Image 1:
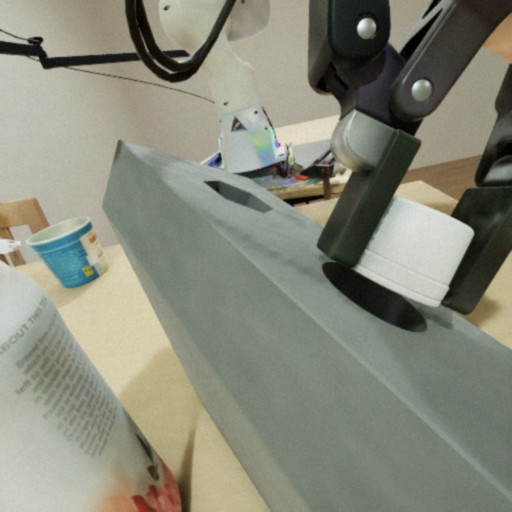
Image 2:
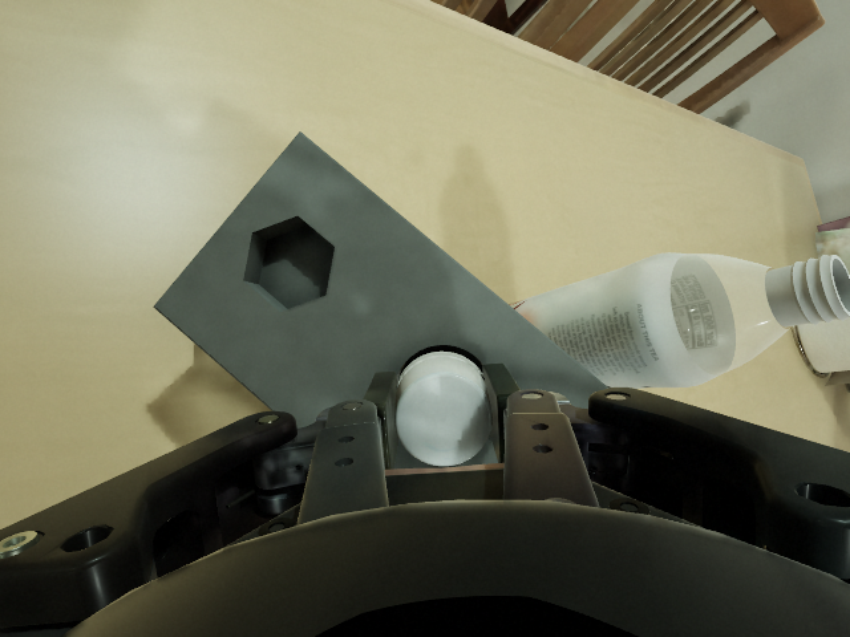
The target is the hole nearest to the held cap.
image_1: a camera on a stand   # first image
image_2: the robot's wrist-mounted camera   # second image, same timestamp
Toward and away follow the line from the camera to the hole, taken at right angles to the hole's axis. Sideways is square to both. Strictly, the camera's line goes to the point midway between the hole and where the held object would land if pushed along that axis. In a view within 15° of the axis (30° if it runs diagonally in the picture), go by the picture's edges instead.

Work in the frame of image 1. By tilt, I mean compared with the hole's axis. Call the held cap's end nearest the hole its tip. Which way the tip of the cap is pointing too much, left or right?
It points too much to the right.
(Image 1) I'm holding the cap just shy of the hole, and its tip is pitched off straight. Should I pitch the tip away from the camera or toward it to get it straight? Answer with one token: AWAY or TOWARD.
AWAY
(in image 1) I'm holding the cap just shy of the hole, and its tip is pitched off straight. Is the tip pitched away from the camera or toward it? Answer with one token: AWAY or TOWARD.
TOWARD
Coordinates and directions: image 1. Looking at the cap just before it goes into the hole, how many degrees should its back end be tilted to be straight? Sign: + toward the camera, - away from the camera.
+7°
